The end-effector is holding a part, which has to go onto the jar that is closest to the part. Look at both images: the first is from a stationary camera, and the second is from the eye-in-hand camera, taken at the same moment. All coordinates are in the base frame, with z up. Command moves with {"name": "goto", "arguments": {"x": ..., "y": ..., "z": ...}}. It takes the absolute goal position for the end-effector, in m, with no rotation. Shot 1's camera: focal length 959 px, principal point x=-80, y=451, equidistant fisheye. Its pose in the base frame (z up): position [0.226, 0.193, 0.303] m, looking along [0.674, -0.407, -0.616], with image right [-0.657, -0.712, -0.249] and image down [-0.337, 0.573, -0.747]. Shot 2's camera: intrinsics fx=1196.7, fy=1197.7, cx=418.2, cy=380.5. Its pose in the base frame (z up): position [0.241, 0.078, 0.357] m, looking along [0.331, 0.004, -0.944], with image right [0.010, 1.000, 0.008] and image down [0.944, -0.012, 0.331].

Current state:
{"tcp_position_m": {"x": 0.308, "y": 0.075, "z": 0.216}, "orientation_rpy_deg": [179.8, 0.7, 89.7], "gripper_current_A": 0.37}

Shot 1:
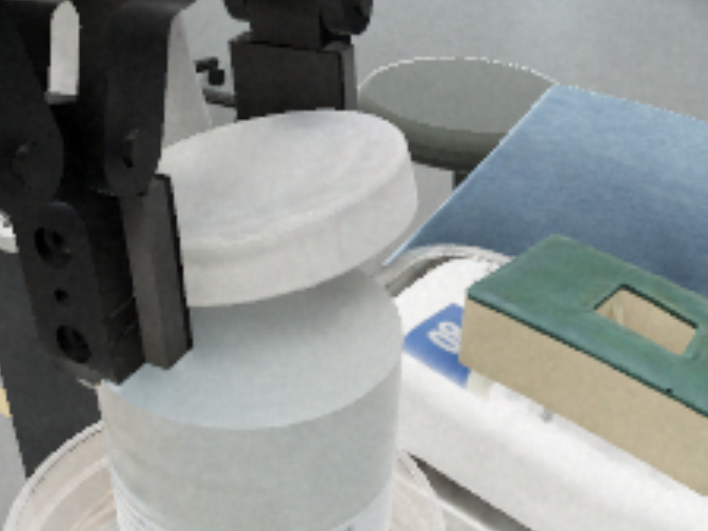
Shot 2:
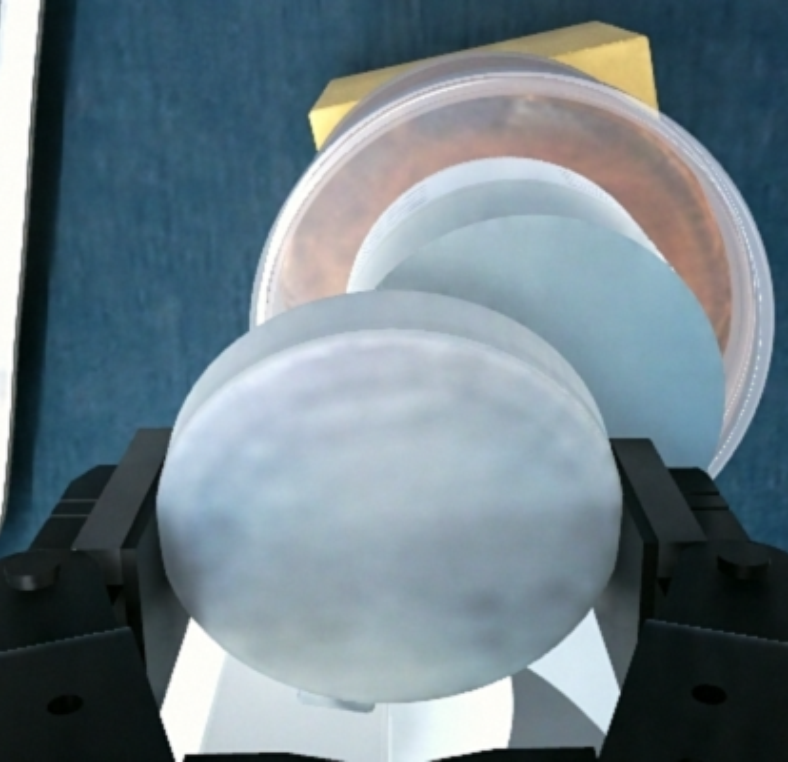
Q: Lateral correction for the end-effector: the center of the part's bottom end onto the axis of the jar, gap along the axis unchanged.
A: {"name": "goto", "arguments": {"x": 0.301, "y": 0.092, "z": 0.216}}

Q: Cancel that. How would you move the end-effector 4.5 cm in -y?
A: {"name": "goto", "arguments": {"x": 0.308, "y": 0.030, "z": 0.216}}

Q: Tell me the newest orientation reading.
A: [179.8, 0.7, 89.7]
